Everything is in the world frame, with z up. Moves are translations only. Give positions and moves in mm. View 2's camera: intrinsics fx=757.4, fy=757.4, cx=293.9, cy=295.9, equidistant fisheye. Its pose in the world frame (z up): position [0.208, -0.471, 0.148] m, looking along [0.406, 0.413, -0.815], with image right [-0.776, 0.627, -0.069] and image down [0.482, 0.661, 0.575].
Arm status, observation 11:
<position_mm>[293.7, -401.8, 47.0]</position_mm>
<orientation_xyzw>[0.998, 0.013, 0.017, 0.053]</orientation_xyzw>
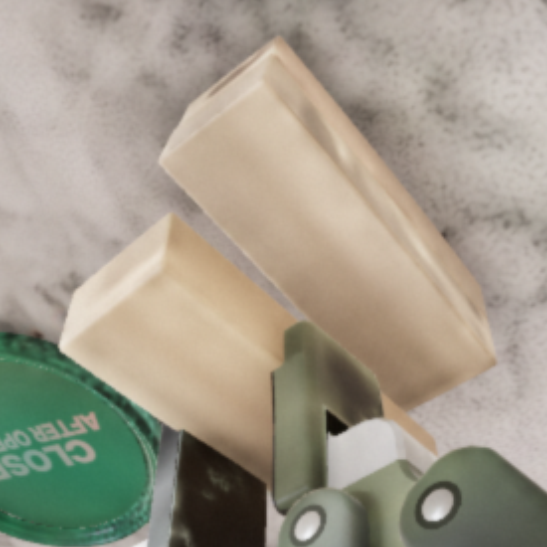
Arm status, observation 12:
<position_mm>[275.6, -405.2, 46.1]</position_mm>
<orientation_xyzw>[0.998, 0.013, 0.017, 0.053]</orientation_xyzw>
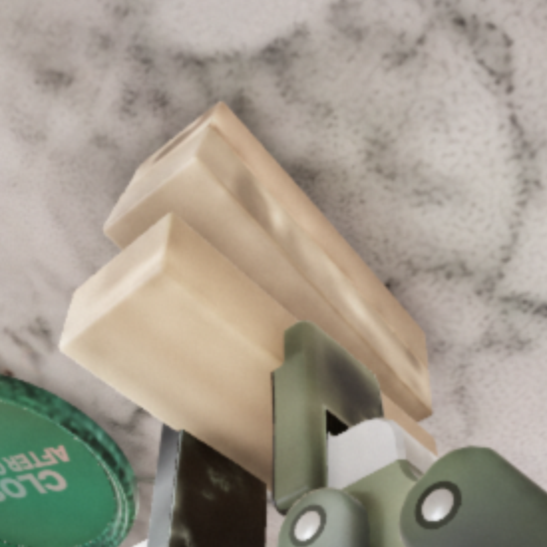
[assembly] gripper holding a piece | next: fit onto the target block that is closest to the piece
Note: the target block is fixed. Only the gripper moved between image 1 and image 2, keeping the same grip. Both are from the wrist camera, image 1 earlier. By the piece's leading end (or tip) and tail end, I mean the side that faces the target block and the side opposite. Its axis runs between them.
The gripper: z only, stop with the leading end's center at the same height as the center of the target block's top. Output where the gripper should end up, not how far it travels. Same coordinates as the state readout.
[275.6, -405.2, 35.1]
